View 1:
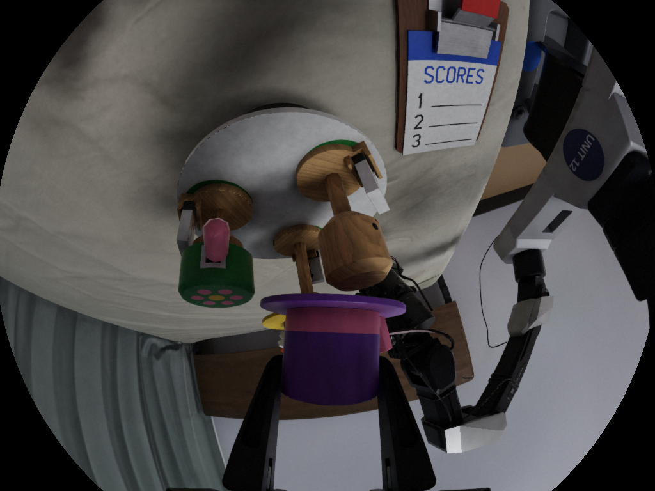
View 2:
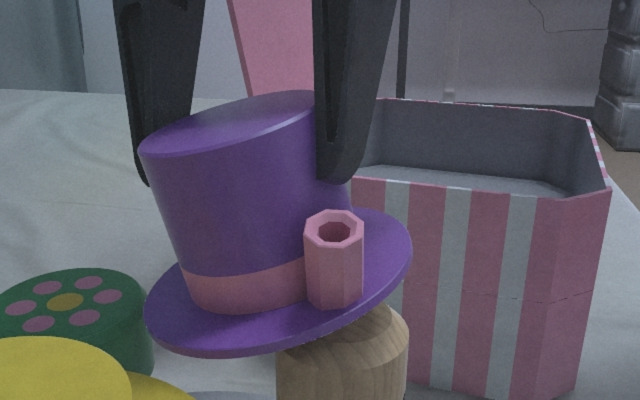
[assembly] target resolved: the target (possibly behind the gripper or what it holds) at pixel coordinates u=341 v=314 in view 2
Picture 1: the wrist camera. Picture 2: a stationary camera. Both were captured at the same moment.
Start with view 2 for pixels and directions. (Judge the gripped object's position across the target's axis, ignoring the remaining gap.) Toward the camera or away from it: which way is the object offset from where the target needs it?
Away
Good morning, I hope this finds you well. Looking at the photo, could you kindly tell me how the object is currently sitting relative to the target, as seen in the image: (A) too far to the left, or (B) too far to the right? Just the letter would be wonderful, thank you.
A
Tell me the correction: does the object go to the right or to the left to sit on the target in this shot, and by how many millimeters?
To the right, 18 millimeters
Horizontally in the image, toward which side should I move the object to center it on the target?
The right.
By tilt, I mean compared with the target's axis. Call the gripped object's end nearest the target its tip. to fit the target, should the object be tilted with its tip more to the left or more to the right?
left
